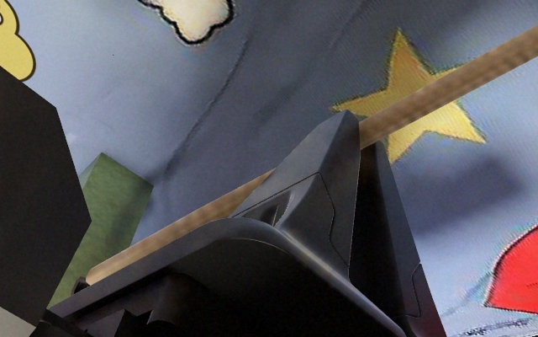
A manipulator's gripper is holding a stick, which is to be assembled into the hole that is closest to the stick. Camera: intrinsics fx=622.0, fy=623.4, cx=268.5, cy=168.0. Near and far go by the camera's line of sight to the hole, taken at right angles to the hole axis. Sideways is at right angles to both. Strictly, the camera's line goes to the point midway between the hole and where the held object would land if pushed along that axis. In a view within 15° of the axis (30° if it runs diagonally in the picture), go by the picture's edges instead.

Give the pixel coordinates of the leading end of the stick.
(93, 279)
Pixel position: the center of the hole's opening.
(86, 293)
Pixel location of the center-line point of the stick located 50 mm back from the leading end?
(172, 236)
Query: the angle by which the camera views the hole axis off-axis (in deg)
33°
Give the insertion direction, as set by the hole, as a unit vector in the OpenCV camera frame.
[-0.64, 0.47, 0.61]
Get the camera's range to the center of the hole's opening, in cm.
24.0 cm
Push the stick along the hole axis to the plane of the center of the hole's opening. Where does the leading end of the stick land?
(87, 283)
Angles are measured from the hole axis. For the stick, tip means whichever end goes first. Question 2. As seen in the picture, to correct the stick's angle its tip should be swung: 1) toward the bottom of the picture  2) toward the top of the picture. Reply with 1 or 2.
1
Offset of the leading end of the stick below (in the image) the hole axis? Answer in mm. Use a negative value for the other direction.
-2.4
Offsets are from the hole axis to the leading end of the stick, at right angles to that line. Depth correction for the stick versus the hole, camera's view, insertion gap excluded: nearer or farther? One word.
nearer
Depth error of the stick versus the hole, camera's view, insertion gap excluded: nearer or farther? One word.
farther
